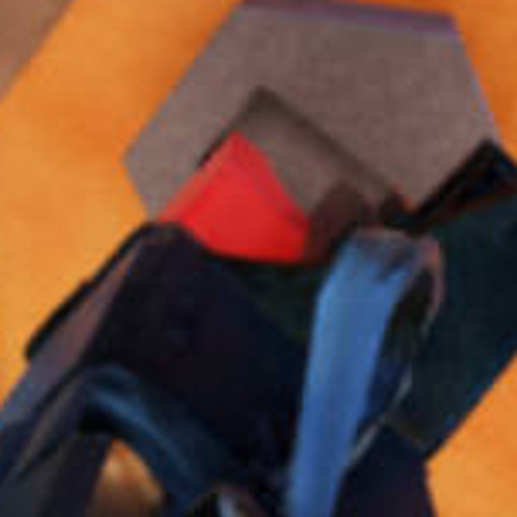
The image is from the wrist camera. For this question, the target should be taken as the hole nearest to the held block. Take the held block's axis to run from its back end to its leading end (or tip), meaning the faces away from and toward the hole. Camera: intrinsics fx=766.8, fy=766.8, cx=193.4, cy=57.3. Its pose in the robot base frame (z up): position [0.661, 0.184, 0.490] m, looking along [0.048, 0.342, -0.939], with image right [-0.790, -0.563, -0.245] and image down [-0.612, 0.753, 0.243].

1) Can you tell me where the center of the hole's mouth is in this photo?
(317, 197)
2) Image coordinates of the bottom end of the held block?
(289, 261)
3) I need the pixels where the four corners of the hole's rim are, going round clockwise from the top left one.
(260, 83), (450, 229), (372, 307), (193, 167)
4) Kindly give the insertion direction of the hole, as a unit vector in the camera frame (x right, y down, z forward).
[0.25, -0.24, 0.94]
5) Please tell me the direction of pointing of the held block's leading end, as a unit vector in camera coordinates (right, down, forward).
[0.11, -0.12, 0.99]
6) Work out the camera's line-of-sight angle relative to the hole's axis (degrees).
25 degrees
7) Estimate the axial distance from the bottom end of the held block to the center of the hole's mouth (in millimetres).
26 mm
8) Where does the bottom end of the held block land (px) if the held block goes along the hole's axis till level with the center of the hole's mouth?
(302, 212)
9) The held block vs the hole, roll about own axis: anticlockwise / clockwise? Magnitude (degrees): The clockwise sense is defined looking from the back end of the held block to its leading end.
clockwise, 4 degrees
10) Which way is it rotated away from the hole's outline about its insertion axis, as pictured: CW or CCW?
CW
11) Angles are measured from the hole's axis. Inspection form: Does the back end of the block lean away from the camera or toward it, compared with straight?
The back end leans 9° toward the camera.
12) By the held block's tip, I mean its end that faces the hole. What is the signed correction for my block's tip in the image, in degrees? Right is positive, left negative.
6°
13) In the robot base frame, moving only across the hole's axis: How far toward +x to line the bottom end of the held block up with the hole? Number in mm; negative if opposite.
0
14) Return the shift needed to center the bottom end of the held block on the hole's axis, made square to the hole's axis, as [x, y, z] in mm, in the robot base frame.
[-0.4, -5.8, 0.0]
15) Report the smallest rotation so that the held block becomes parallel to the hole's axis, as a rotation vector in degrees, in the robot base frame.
[-11, 2, 0]
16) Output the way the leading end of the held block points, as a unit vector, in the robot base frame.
[0.03, 0.19, -0.98]
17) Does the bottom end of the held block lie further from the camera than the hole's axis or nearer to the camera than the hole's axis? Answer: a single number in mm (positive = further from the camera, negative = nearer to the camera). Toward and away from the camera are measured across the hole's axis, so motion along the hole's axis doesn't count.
5
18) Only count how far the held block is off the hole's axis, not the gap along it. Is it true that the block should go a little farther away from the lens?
No
